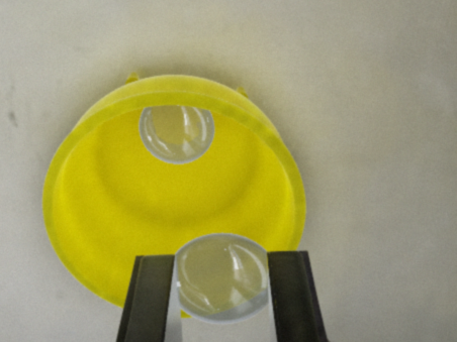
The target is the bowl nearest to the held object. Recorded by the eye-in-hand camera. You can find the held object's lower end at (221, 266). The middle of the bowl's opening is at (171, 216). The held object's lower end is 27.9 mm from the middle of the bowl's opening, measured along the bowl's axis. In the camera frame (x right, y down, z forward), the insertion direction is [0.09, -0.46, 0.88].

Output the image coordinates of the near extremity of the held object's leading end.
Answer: (223, 227)
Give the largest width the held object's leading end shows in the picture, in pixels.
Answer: 102 px
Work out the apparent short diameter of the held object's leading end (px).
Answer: 75 px
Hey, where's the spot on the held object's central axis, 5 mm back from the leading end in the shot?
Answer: (221, 285)
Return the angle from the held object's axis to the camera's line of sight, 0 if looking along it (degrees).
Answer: 43°
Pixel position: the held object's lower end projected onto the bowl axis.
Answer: (165, 295)
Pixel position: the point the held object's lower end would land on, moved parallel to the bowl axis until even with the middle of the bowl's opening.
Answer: (219, 189)
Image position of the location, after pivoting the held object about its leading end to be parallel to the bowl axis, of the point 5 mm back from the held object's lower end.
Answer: (221, 283)
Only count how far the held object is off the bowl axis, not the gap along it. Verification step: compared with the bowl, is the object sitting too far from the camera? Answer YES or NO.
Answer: NO
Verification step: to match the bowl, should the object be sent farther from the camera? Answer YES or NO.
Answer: YES
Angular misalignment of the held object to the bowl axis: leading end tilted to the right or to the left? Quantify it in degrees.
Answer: 0°
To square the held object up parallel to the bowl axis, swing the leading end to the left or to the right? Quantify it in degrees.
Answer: 0°
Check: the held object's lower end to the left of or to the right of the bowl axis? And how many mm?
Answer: Right, 10 mm
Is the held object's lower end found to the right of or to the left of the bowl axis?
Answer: Right
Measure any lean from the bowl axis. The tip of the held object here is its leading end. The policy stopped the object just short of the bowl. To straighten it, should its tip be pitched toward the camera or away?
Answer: Its tip should be pitched away from the camera.
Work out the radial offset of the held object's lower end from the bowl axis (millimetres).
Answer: 13 mm
